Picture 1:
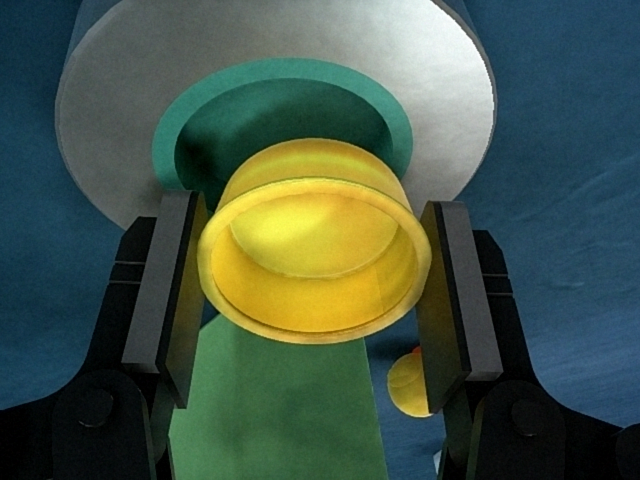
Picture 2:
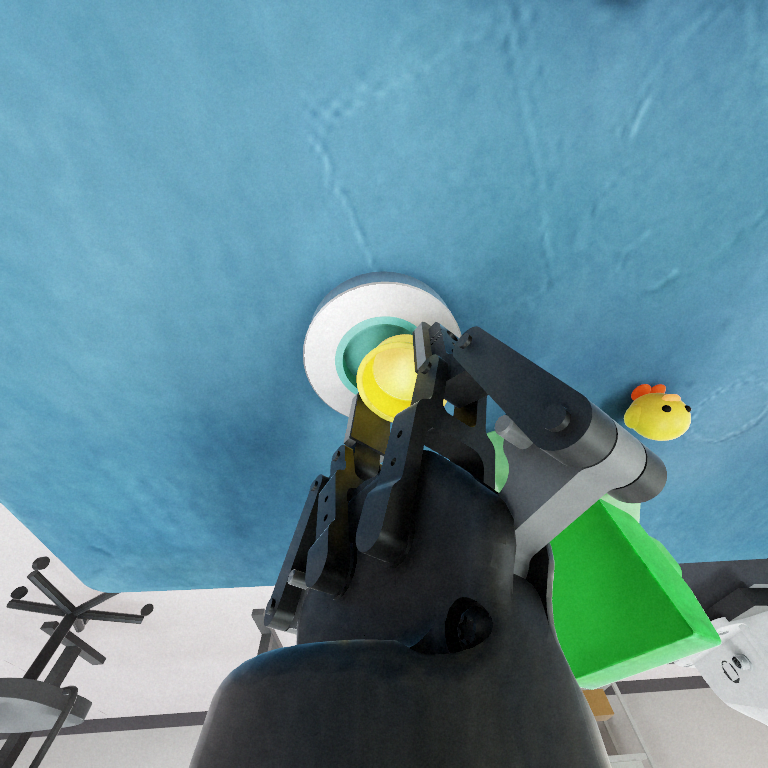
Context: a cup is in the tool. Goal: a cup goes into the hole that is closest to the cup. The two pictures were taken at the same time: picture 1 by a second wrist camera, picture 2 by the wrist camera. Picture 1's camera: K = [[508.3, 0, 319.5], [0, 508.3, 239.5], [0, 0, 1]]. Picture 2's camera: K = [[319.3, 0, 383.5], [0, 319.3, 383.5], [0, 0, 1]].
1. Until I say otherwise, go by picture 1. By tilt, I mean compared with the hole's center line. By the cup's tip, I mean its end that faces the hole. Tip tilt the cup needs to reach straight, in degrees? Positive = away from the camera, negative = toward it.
-14°
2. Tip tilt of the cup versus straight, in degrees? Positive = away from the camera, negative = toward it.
+14°
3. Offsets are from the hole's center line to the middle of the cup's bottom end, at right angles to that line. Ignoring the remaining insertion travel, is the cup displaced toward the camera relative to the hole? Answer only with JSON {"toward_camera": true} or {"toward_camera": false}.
{"toward_camera": false}
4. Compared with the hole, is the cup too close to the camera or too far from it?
Too far
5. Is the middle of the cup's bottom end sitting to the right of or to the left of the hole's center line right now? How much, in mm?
5 mm right
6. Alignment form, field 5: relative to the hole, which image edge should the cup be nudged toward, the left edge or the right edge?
Left edge
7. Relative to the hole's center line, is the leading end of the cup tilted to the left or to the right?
right
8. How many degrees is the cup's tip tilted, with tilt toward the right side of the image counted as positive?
5°
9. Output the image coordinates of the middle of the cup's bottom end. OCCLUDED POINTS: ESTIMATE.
[314, 215]
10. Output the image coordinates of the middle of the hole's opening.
[285, 165]
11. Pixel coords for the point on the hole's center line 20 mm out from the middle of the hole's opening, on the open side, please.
[292, 244]
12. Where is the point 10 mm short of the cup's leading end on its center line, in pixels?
[314, 245]
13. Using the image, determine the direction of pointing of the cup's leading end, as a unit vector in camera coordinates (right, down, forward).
[-0.01, -0.68, 0.73]
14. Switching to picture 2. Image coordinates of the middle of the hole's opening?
[384, 362]
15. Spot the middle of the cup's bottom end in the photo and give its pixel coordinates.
[407, 369]
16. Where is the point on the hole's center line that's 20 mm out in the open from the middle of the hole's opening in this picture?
[386, 382]
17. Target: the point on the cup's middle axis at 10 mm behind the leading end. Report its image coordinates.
[404, 378]
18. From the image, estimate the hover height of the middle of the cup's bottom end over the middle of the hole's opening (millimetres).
5
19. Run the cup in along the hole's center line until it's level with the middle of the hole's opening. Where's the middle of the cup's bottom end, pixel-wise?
[406, 364]
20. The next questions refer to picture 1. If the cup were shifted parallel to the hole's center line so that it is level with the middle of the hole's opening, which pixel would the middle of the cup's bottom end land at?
[311, 196]
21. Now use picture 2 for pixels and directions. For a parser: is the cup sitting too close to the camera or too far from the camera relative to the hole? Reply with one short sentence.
It is too far from the camera.
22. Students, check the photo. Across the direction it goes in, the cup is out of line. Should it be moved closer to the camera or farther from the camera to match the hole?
Closer
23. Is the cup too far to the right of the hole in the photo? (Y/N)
Y
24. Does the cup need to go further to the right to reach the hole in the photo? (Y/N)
N
